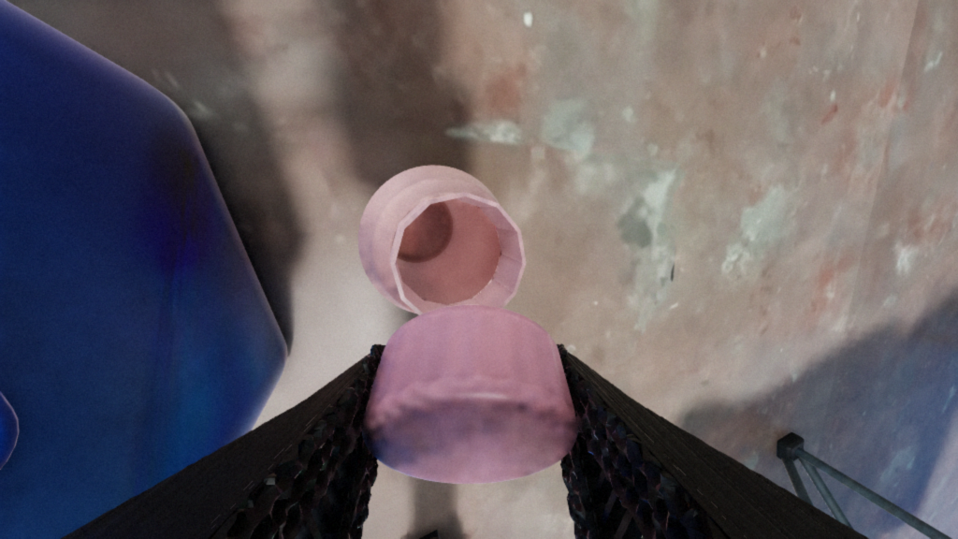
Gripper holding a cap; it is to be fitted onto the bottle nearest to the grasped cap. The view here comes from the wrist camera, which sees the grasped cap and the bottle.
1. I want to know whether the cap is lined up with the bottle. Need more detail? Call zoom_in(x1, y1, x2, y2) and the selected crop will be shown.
zoom_in(240, 69, 710, 539)
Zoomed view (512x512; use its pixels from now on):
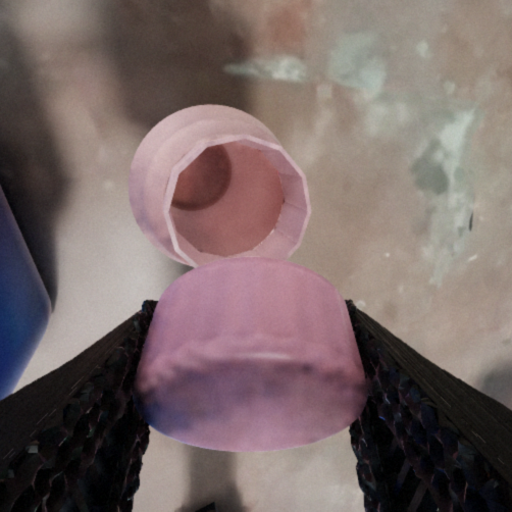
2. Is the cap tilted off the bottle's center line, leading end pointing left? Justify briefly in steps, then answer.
Leading end at (252, 317)
20 mm back along its center line: (251, 389)
If it were straight, that would be at (274, 360)
The difference has a component of 20.0 px left
At about 4.15 px/mm, that's 20.0 / 4.15 = 4.8 mm
Its rear end leans asin(4.8 / 20) = 14° that way, so its leading end points right
=> No
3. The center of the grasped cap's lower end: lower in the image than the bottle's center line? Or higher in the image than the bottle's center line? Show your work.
Leading end at (252, 317), bottle at (242, 211)
Gap along the axis ≈ 15.8 mm
Pushed straight on, it lands at (239, 294)
Its miss has a component of 82.3 px down in the image
Scale that way ≈ 2.92 px/mm
Offset = 82.3 / 2.92 = 28.2 mm
=> Lower
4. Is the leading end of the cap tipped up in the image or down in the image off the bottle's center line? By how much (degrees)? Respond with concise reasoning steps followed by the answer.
Leading end at (252, 317)
20 mm back along its center line: (251, 389)
If it were straight, that would be at (274, 360)
The difference has a component of 32.1 px down in the image
At about 3.71 px/mm, that's 32.1 / 3.71 = 8.7 mm
Its rear end leans asin(8.7 / 20) = 26° that way, so its leading end points up in the image
=> Up, 26°
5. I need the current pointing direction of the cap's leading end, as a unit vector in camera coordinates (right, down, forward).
[-0.01, -0.61, 0.79]
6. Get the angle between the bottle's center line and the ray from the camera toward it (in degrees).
17°
